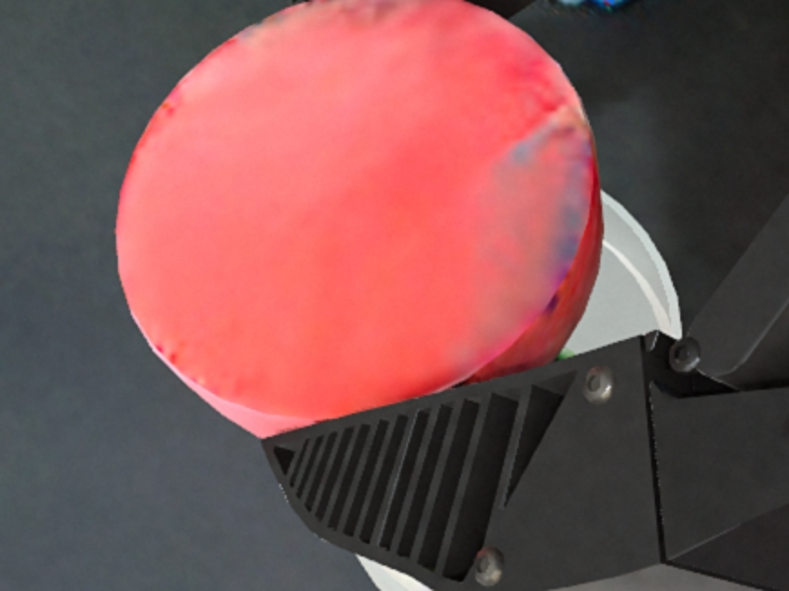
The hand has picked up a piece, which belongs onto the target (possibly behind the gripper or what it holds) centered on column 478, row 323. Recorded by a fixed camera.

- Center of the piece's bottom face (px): [372, 233]
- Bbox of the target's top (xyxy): [280, 153, 680, 524]
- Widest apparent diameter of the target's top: 403 px
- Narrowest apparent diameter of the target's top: 369 px
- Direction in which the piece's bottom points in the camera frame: [0.19, 0.43, 0.88]
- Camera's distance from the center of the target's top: 17.0 cm
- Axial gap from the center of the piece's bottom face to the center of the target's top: 9.7 mm
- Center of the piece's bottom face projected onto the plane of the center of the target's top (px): [378, 260]
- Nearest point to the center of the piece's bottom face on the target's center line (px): [477, 298]
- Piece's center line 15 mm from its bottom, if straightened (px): [360, 184]
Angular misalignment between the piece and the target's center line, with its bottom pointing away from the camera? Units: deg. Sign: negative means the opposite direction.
-1
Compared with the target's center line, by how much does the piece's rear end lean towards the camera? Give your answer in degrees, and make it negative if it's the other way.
-1
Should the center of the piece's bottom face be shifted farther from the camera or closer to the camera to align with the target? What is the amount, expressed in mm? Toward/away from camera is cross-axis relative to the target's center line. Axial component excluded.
Closer, 13.6 mm
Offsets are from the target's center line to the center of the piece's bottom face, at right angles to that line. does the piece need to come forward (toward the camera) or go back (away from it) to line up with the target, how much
forward, 13.6 mm
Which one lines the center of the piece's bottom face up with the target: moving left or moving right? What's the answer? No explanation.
Right
